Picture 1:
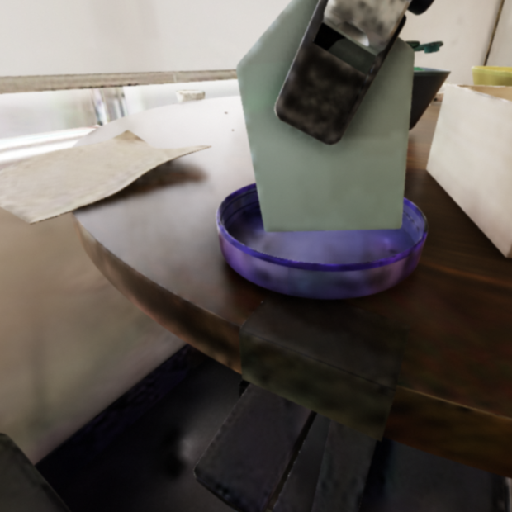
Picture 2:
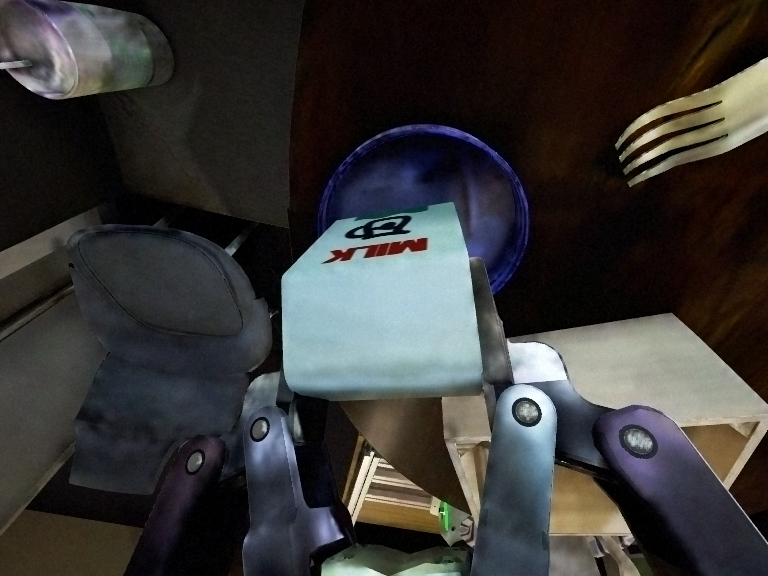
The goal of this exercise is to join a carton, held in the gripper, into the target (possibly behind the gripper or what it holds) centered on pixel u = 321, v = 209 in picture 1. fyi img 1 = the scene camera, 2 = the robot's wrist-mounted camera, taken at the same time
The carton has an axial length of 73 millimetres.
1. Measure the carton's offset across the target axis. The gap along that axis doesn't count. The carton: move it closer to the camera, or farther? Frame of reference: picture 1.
Farther
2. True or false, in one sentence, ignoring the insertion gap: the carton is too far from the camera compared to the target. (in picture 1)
False, it is not too far from the camera.
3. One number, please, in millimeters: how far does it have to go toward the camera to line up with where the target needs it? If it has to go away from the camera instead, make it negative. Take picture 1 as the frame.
-8.9 mm
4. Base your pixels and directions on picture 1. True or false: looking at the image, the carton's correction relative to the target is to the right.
False
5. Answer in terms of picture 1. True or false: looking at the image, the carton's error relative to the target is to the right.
True
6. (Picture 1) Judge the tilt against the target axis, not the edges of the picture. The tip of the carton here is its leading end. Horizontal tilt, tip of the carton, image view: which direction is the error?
Right
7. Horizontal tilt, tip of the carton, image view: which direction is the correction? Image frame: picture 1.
Left
